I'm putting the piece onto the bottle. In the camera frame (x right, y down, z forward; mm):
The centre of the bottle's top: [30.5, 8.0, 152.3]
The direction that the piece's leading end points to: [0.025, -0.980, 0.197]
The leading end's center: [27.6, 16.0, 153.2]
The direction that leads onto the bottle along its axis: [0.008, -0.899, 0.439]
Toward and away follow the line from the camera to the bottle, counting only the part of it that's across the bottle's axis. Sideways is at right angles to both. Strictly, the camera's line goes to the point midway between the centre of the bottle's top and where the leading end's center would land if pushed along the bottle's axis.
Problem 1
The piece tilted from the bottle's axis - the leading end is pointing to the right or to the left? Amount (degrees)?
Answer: right, 4 deg
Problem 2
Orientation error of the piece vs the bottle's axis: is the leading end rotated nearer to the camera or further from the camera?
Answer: nearer
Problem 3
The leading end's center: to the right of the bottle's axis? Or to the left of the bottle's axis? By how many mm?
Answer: left, 4 mm
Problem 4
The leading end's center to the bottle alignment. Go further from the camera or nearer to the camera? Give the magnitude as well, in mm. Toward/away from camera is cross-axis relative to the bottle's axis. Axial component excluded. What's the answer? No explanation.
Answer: nearer, 4 mm
